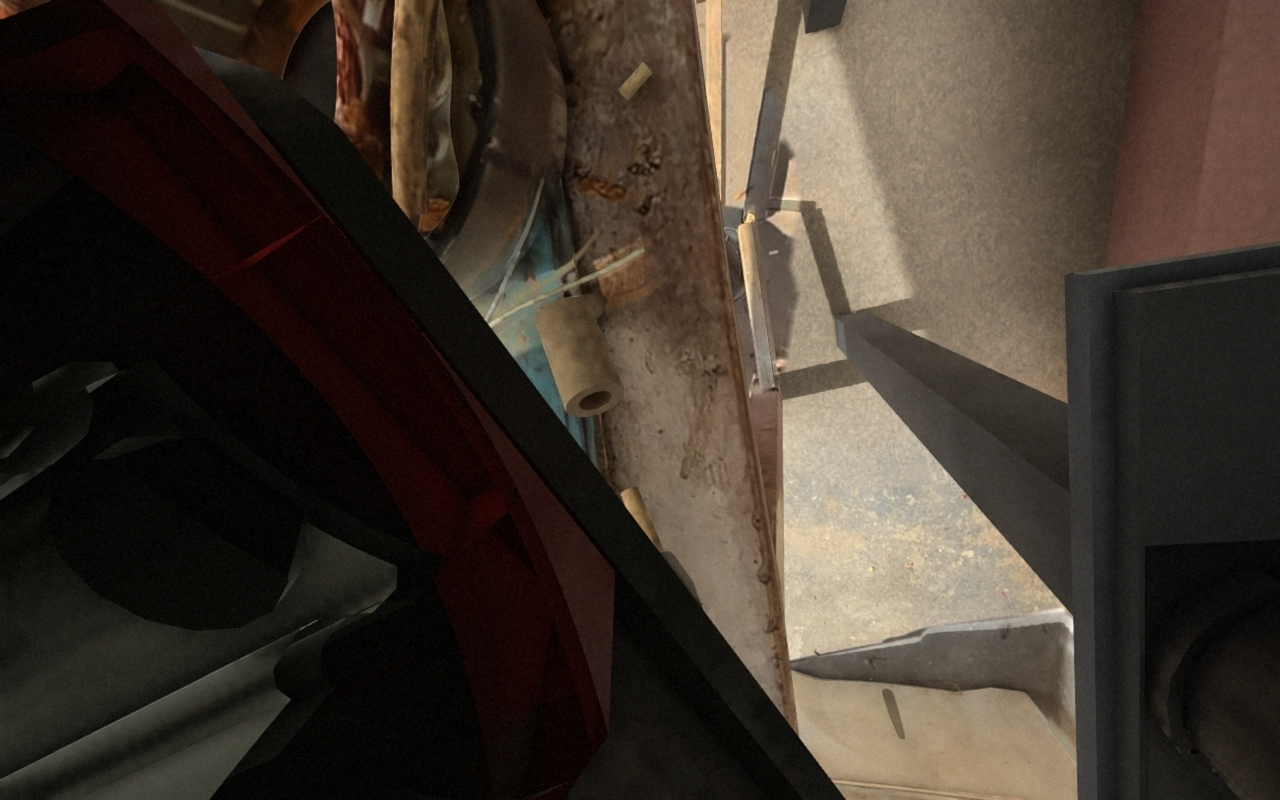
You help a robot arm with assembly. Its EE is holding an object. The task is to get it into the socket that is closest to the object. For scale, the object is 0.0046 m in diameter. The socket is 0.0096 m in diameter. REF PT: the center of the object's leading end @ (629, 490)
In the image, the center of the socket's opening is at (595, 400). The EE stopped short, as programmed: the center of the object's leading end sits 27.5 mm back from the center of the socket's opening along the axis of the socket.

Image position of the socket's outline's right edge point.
(611, 394)
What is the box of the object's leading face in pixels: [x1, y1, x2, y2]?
[621, 486, 637, 495]
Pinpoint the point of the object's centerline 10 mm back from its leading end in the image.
(644, 527)
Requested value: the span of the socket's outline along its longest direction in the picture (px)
34
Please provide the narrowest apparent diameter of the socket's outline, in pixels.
16
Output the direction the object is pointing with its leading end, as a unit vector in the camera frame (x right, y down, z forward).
[-0.37, -0.82, 0.43]
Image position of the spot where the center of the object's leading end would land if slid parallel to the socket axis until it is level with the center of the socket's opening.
(595, 400)
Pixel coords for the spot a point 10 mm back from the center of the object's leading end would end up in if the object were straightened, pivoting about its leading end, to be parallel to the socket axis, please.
(643, 527)
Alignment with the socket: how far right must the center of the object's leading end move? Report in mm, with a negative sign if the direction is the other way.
0
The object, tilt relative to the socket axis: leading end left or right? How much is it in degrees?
1.6 degrees left
